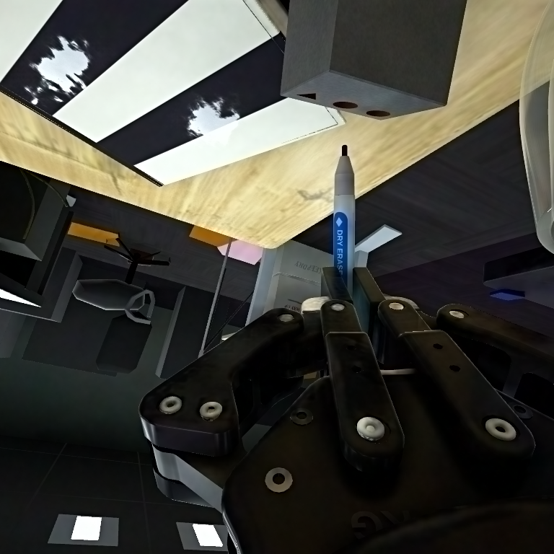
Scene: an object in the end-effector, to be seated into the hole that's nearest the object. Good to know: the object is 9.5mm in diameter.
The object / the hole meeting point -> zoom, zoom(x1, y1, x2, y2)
zoom(230, 60, 410, 240)
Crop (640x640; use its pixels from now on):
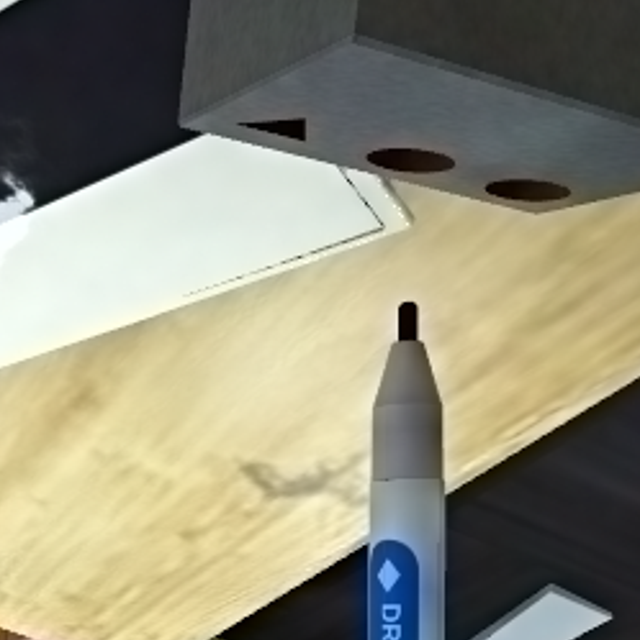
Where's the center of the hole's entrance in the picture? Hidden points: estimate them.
[410, 161]
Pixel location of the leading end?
[408, 301]
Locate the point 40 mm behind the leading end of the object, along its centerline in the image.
[407, 624]
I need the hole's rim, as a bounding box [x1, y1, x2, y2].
[366, 148, 455, 172]
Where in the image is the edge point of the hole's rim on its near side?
[412, 148]
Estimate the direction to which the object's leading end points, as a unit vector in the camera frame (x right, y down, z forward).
[-0.02, -0.99, -0.12]
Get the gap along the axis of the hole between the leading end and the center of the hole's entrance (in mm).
16 mm
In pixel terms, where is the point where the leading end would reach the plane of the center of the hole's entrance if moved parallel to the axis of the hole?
[427, 167]
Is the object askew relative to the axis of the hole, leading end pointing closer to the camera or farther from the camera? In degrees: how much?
farther, 4°
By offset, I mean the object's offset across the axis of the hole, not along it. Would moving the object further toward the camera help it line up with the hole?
Yes
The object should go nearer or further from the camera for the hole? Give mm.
Nearer, 2 mm.
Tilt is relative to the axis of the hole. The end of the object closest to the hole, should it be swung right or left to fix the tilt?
It should be swung right.
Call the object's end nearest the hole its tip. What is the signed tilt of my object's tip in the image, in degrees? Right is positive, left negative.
-8°
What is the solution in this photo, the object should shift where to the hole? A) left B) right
A
